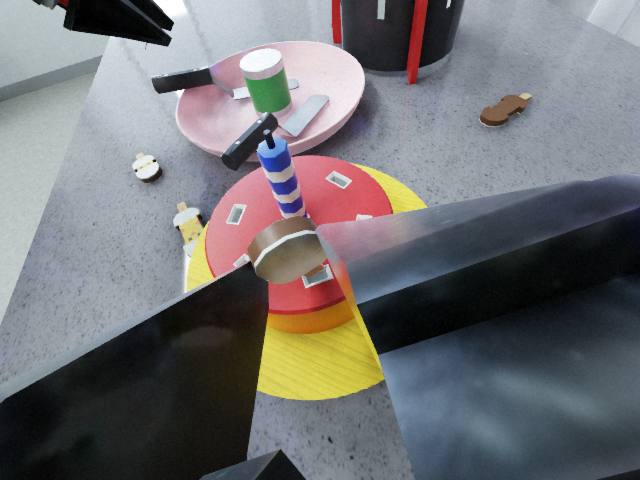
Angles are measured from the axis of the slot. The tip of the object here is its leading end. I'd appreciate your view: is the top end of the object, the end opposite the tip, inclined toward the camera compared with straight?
Yes

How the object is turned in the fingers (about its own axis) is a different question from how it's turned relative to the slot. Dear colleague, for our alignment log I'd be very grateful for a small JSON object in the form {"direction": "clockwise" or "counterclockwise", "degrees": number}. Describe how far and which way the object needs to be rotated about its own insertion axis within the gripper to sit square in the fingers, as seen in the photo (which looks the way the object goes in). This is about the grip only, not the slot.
{"direction": "clockwise", "degrees": 11}

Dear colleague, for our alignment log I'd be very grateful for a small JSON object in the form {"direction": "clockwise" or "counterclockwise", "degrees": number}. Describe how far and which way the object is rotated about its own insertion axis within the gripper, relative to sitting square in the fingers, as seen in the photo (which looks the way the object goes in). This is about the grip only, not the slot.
{"direction": "counterclockwise", "degrees": 11}

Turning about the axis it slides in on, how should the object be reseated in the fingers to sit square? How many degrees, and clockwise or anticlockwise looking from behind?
11 degrees clockwise

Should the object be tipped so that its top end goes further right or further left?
right

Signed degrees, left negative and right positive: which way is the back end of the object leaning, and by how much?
-12°

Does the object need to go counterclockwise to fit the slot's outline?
No
